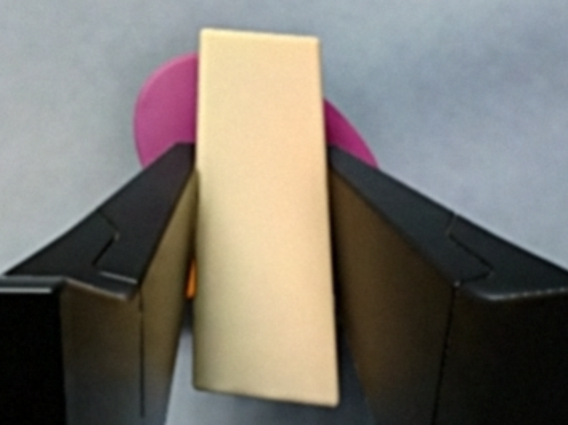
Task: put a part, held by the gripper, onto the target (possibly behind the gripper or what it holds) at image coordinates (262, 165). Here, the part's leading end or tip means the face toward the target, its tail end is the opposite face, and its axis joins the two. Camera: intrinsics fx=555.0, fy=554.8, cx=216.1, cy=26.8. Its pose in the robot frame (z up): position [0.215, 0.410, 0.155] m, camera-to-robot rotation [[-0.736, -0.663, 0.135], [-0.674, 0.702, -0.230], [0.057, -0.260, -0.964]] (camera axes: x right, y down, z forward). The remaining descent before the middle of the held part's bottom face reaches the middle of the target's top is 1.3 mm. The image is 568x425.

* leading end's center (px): (251, 199)
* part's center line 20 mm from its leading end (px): (263, 201)
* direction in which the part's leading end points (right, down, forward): [-0.04, 0.27, 0.96]
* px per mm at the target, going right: 4.7
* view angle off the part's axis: 6°
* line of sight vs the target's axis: 8°
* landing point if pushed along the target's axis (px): (250, 198)
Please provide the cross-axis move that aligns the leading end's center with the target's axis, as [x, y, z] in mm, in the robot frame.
[2.5, -6.7, 0.0]
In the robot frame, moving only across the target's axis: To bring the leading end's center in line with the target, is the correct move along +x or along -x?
+x
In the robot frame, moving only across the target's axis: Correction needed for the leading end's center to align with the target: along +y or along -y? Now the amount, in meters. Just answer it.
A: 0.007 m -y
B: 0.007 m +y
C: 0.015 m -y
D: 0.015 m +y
A
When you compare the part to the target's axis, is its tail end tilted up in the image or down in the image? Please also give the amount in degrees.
up, 1°
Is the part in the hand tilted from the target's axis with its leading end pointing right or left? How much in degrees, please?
right, 1°
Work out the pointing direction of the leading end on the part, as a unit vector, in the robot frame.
[-0.02, 0.00, -1.00]
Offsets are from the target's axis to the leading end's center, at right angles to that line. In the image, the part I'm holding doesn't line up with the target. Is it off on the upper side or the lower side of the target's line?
lower
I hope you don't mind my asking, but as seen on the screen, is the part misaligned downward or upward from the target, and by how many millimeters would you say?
Downward, 7 mm
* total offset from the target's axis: 0.007 m
